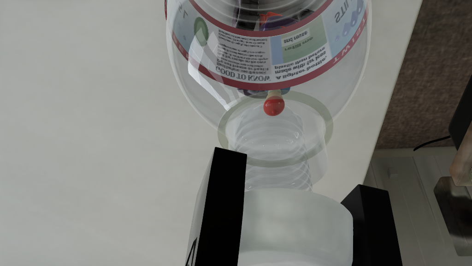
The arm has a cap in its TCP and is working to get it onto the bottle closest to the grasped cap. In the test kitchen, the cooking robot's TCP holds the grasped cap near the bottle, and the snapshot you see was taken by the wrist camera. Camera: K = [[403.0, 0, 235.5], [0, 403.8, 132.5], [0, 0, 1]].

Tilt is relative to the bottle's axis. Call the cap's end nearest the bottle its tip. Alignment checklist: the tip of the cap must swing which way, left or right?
left
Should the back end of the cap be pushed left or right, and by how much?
Right, 8°
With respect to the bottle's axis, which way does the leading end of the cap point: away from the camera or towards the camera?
towards
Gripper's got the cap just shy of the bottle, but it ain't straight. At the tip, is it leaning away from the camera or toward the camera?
Toward
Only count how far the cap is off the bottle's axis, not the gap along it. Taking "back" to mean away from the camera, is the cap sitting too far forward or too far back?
too far back
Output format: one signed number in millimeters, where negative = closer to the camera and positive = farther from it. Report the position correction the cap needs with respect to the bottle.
-6.9
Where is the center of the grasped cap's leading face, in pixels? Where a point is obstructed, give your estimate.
(286, 215)
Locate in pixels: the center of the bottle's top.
(278, 168)
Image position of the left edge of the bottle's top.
(228, 172)
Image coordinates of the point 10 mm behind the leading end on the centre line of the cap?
(284, 259)
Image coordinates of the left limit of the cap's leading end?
(224, 210)
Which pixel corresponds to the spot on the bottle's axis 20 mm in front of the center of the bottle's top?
(285, 253)
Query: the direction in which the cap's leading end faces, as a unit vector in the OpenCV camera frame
[0.13, -0.83, 0.54]
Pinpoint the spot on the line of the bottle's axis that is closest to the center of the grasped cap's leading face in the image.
(280, 199)
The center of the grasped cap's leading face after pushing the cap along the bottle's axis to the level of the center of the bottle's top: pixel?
(284, 184)
